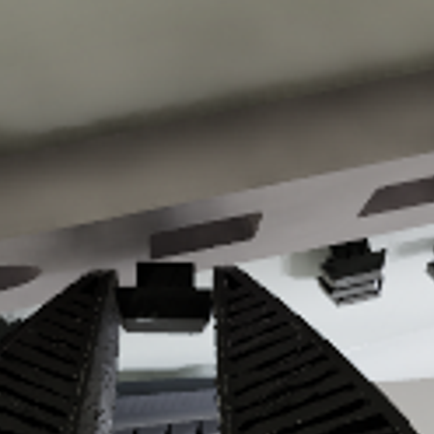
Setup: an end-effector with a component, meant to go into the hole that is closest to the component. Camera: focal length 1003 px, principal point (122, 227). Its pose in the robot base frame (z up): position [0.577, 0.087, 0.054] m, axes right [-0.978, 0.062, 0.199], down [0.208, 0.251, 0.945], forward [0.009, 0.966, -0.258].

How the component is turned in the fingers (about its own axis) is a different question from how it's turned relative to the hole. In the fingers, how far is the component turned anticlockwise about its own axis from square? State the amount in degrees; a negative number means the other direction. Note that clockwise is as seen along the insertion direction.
-6
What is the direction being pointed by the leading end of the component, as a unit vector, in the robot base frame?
[-0.22, 0.05, -0.97]
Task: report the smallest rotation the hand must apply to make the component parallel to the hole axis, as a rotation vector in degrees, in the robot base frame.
[-3, -13, 0]
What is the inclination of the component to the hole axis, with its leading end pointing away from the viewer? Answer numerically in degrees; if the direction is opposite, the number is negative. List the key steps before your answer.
If it were straight, the component would be seen about 78° from end-on
It's seen about 75° from end-on
Its tail end leans 78 - 75 = 3° toward the viewer, so its leading end points away from the viewer
So: 3
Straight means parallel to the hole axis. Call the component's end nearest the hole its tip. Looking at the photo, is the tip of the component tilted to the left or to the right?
To the right.
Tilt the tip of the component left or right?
Left
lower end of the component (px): (165, 269)
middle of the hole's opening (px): (204, 237)
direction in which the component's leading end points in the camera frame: [0.02, -0.95, 0.30]
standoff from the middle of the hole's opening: 4.3 mm
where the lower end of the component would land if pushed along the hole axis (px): (160, 246)
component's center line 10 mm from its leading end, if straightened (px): (177, 324)
